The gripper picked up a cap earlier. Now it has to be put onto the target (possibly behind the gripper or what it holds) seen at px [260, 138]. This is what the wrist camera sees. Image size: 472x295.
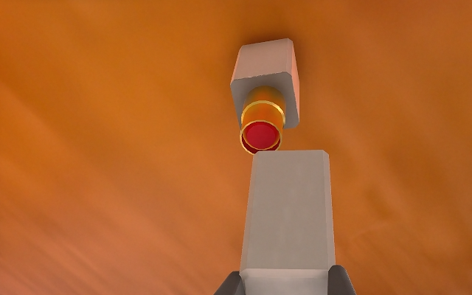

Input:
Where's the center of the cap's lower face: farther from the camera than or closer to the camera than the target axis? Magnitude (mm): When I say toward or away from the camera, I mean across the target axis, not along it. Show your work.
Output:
Leading end at (291, 179), target at (260, 138)
Gap along the axis ≈ 12.7 mm
Pushed straight on, it lands at (292, 156)
Its miss has a component of 15.3 px farther from the camera
Scale that way ≈ 2.74 px/mm
Offset = 15.3 / 2.74 = 5.6 mm
Final answer: farther, 5.6 mm
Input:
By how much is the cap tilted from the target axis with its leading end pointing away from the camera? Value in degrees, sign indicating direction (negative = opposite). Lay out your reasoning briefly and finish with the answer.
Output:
Leading end at (291, 179)
30 mm back along its center line: (289, 257)
If it were straight, that would be at (290, 248)
The difference has a component of 10.1 px farther from the camera
At about 3.03 px/mm, that's 10.1 / 3.03 = 3.3 mm
Its tail end leans asin(3.3 / 30) = 6° that way, so its leading end points closer to the camera
Final answer: -6
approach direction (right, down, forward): [0.10, -0.52, 0.85]
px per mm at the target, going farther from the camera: 2.8
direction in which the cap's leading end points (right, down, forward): [0.10, -0.61, 0.79]
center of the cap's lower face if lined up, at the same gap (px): (258, 160)
